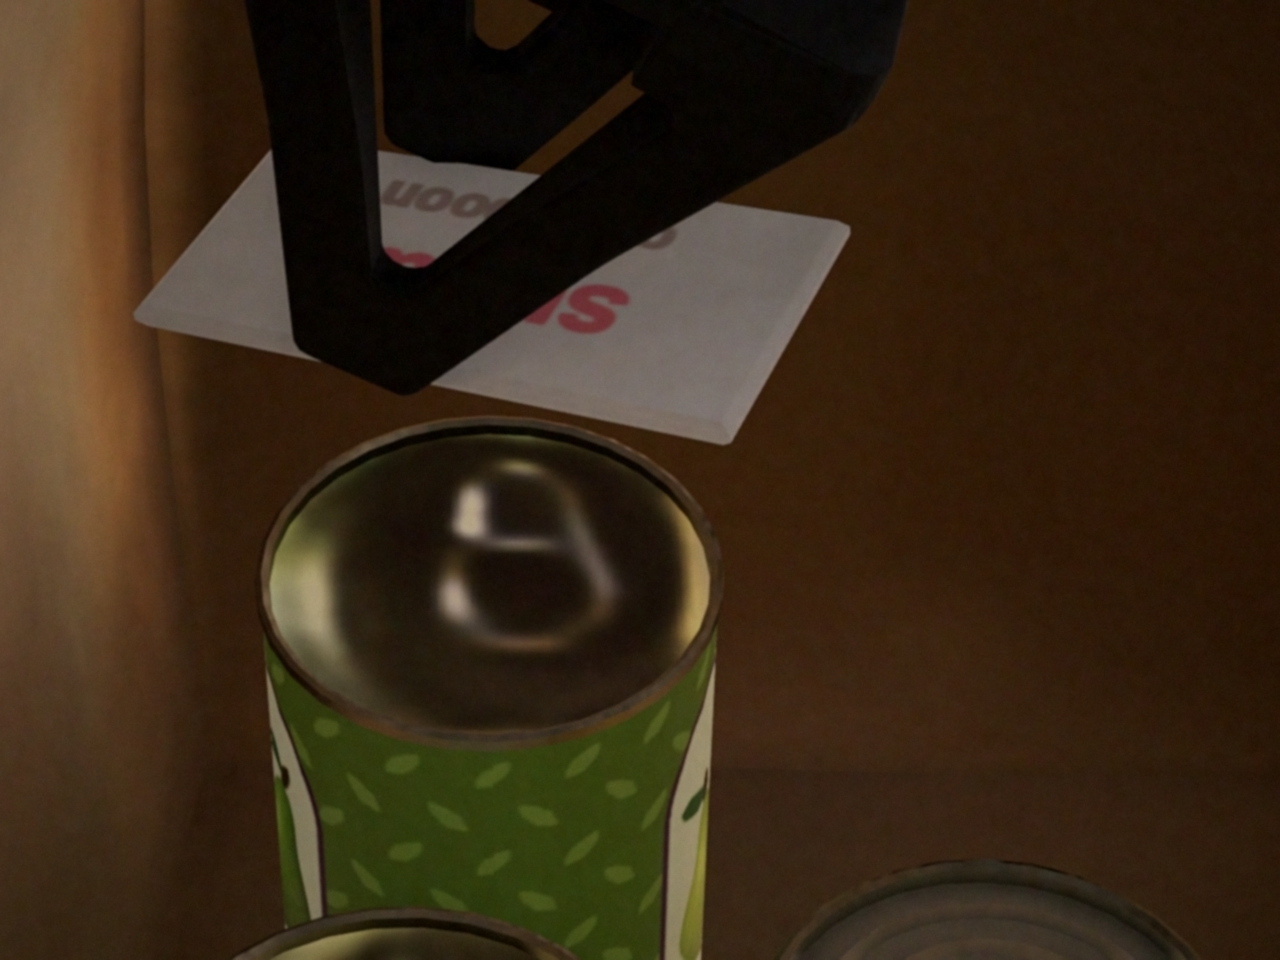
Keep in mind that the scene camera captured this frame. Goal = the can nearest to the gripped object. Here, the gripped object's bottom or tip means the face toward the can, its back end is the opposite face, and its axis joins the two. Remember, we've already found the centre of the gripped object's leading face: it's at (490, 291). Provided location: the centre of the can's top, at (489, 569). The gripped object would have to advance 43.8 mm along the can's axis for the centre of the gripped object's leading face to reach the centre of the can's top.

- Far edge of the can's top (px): (488, 412)
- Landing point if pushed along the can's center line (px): (494, 568)
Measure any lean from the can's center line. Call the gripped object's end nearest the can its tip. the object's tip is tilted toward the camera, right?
yes
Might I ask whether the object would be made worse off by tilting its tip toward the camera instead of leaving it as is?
Yes
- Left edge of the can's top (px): (252, 572)
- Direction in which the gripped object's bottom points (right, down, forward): [0.09, 0.80, 0.59]
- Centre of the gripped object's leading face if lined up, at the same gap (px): (486, 292)
